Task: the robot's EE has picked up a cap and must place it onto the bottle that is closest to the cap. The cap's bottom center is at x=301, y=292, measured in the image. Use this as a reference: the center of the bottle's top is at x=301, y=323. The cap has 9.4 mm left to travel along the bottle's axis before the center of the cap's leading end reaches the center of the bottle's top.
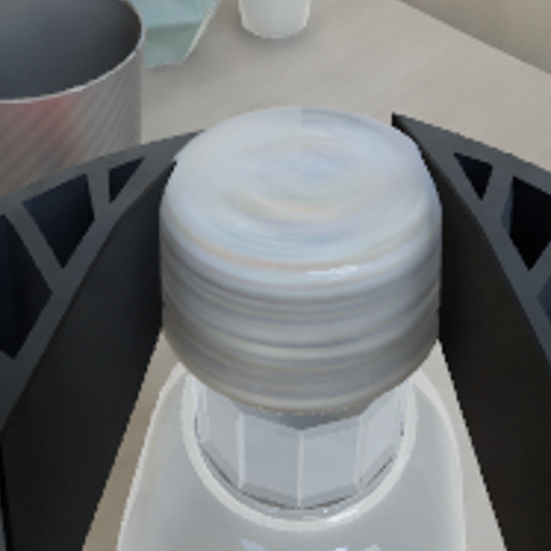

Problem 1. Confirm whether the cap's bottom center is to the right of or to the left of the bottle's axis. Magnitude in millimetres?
0.1 mm left
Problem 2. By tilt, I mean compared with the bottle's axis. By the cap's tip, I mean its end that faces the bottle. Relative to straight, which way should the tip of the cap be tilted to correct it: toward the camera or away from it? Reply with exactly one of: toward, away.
away
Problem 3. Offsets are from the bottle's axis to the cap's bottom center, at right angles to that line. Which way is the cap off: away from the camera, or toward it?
toward
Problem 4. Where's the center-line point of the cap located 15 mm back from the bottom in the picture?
x=301, y=206
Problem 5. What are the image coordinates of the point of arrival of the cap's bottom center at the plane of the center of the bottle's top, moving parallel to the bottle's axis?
x=300, y=334
